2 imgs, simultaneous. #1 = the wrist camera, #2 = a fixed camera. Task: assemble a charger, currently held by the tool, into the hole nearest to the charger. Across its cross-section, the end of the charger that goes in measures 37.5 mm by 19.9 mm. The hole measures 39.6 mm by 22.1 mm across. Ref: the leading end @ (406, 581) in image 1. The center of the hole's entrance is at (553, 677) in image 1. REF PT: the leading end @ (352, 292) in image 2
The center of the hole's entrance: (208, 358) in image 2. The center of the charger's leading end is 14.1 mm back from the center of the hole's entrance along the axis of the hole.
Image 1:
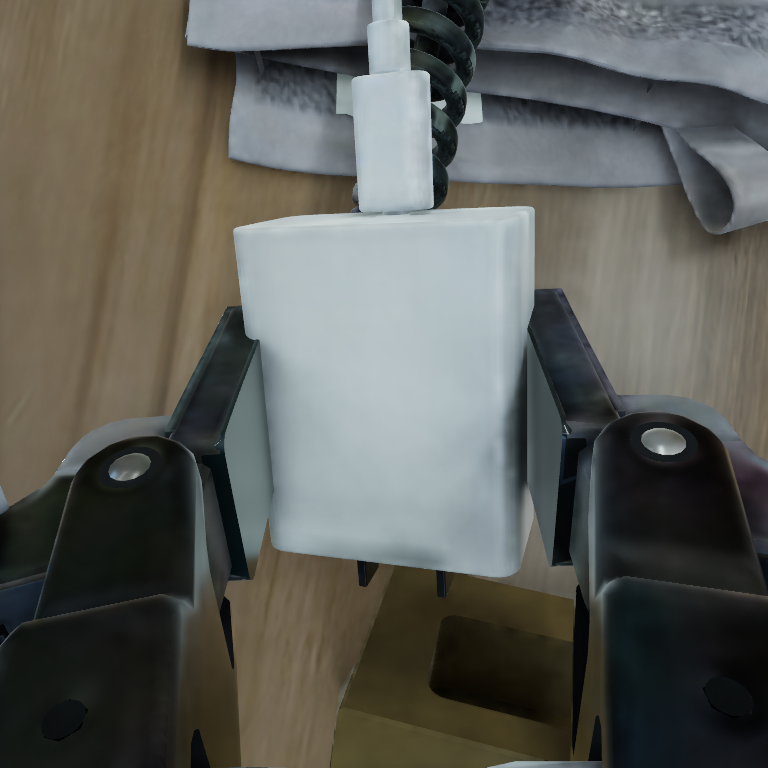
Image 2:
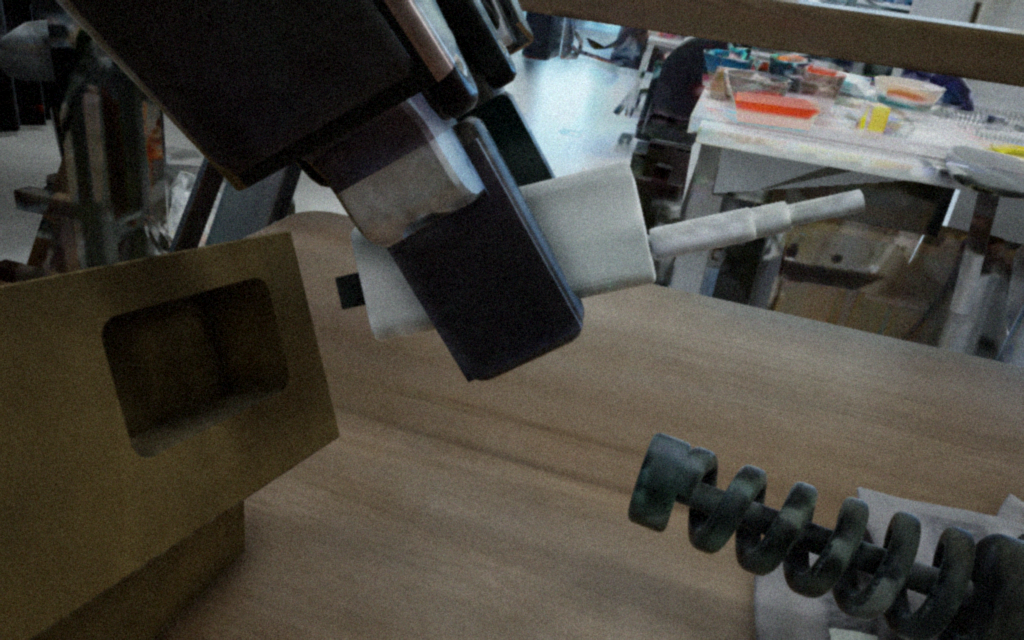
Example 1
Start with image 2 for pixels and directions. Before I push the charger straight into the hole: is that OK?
No. Tilt the charger's rear end 4 degrees down in the image and 10 degrees toward the camera, pivoting on its leading end. Twist it 7 degrees counterclockwise, as seen from its rear end. Move the charger 7.7 mm down in the image and 24.9 mm toward the camera. Then push it straight in.
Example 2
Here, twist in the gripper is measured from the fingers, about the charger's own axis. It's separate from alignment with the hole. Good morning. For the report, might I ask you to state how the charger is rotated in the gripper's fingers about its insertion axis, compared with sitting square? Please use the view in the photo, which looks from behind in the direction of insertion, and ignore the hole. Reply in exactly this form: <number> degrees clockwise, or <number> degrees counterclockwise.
17 degrees clockwise
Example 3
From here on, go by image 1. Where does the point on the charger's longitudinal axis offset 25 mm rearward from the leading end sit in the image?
(397, 433)
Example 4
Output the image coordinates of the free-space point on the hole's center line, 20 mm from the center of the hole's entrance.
(579, 570)
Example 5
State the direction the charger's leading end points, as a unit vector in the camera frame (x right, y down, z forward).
[0.06, 0.95, 0.29]
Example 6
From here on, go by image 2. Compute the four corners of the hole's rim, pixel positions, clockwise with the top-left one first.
(95, 320), (265, 274), (293, 386), (136, 464)
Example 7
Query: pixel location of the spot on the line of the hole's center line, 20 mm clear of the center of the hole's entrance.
(307, 344)
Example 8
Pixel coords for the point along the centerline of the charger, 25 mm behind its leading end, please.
(477, 263)
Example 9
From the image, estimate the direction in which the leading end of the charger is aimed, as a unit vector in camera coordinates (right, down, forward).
[-0.96, 0.21, 0.19]
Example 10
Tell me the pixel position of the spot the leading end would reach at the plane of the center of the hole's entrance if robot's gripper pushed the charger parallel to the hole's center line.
(291, 302)
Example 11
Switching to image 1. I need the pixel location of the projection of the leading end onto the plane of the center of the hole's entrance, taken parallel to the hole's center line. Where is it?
(394, 656)
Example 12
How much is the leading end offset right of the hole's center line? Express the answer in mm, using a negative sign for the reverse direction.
-25.4
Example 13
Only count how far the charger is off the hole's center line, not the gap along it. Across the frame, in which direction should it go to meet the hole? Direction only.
right
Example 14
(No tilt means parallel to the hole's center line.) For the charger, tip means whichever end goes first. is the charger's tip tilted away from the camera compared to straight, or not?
yes
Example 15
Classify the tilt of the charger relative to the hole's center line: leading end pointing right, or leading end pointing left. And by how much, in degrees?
11 degrees right
